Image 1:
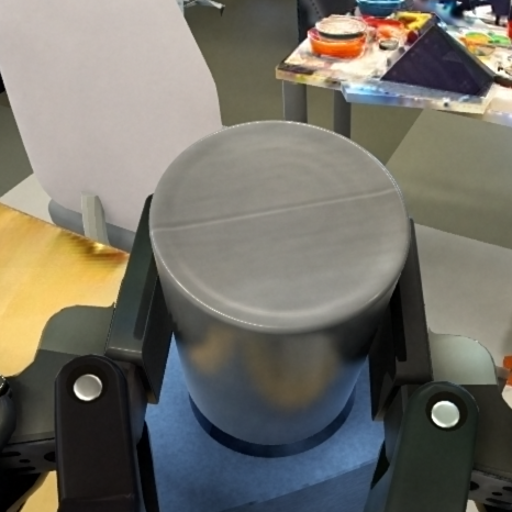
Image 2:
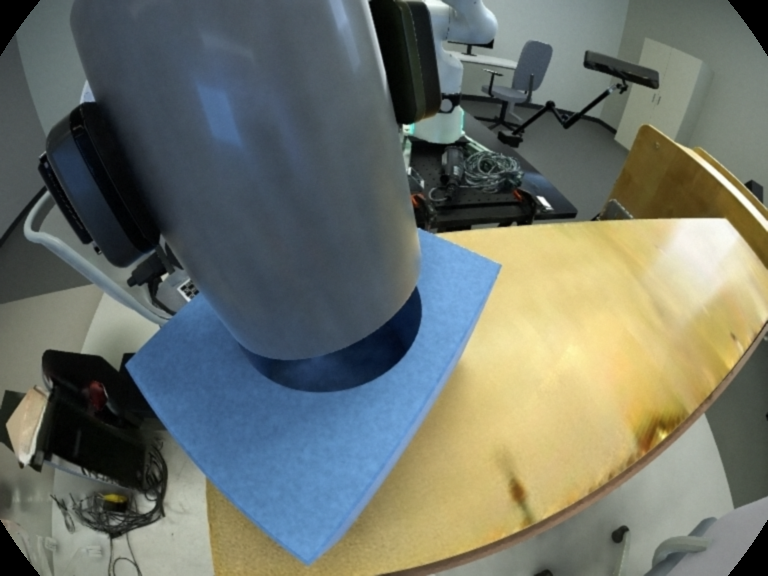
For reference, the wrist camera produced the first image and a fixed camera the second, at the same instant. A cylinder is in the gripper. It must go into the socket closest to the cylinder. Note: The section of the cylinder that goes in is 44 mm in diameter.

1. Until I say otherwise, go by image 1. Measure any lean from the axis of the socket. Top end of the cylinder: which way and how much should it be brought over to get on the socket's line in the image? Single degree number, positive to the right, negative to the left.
-5°

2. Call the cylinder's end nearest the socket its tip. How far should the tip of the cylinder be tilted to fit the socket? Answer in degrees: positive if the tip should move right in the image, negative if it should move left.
+5°

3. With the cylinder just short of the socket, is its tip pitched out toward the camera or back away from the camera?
Back away from the camera
